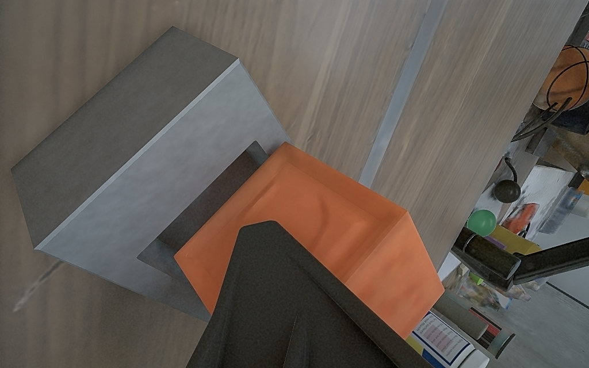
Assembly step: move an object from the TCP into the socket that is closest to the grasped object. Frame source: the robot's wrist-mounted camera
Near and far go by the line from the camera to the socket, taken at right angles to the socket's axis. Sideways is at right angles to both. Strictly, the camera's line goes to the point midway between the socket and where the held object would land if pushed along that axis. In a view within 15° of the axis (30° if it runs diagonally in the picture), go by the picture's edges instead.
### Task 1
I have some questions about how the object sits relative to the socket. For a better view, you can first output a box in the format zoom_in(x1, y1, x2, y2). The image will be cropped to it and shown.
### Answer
zoom_in(50, 28, 390, 368)
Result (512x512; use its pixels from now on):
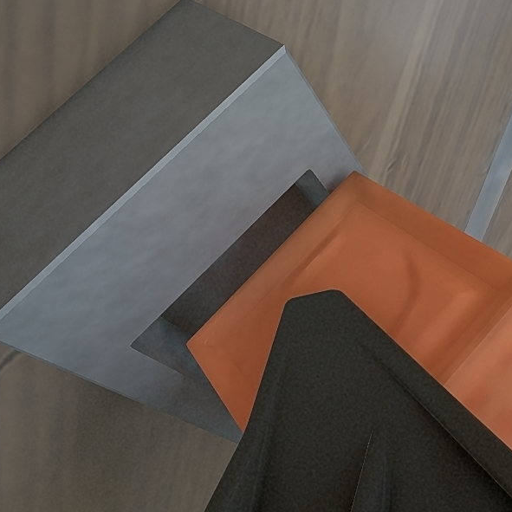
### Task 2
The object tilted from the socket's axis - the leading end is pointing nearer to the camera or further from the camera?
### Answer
further
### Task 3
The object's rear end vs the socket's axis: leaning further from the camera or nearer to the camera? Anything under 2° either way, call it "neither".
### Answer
nearer
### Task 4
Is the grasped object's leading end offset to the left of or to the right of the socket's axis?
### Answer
right
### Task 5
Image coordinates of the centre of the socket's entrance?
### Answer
[284, 307]
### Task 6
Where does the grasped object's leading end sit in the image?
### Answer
[331, 310]
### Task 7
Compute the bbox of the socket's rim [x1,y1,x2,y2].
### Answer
[128, 167, 393, 416]
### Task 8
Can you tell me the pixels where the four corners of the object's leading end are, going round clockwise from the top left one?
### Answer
[353, 168], [438, 285], [313, 425], [183, 343]
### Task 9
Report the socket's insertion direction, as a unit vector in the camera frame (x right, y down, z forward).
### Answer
[-0.62, -0.47, 0.63]
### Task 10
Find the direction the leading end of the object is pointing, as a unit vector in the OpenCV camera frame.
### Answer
[-0.58, -0.40, 0.71]
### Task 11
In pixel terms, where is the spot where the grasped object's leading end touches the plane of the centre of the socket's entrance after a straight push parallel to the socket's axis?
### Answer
[312, 292]
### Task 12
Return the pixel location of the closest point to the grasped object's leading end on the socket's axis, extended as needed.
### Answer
[302, 326]
